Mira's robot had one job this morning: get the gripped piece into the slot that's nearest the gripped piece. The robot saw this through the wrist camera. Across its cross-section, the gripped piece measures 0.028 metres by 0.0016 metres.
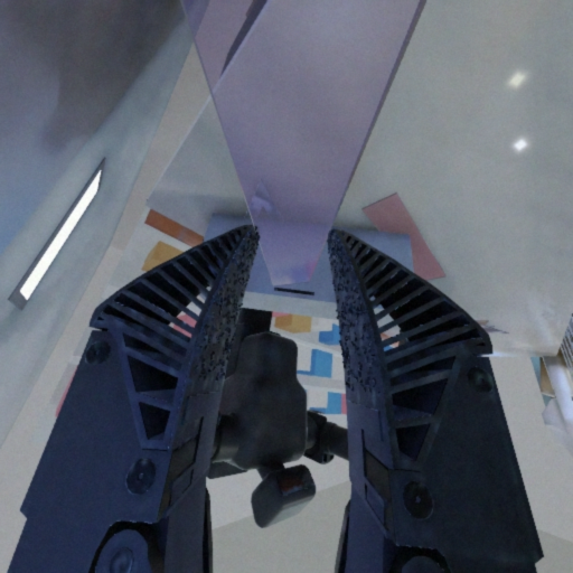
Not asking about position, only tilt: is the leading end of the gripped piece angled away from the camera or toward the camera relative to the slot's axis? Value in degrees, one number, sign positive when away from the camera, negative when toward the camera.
11.5
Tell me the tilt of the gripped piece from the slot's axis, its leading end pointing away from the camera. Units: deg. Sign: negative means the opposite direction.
11.5
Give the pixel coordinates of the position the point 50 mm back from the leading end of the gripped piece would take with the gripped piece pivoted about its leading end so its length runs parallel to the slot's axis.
(293, 248)
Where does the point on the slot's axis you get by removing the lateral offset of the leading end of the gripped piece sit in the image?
(294, 285)
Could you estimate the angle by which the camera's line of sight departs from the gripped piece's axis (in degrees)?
12.7 degrees
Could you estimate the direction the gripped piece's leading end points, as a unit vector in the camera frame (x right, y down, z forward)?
[0.01, 0.21, 0.98]
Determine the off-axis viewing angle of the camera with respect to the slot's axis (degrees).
22.2 degrees
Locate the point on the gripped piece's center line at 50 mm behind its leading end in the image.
(292, 264)
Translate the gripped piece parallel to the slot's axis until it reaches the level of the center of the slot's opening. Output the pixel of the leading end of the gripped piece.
(290, 289)
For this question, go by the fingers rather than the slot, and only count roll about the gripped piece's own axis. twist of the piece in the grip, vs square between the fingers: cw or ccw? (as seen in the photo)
ccw
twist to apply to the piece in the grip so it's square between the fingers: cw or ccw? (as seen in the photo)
cw
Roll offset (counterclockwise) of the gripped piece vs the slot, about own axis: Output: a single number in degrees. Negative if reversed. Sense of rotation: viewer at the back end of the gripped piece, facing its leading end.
14.6
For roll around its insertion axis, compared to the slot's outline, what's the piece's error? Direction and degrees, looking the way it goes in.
Counterclockwise 14.6°
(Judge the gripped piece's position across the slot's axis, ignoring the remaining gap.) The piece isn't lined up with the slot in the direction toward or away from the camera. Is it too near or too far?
Too far
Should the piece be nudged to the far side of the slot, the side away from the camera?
No
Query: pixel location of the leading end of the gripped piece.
(291, 283)
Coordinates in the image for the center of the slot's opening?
(294, 291)
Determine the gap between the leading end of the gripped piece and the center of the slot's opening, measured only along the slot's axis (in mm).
11.4 mm
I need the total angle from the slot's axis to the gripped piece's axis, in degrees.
11.5 degrees
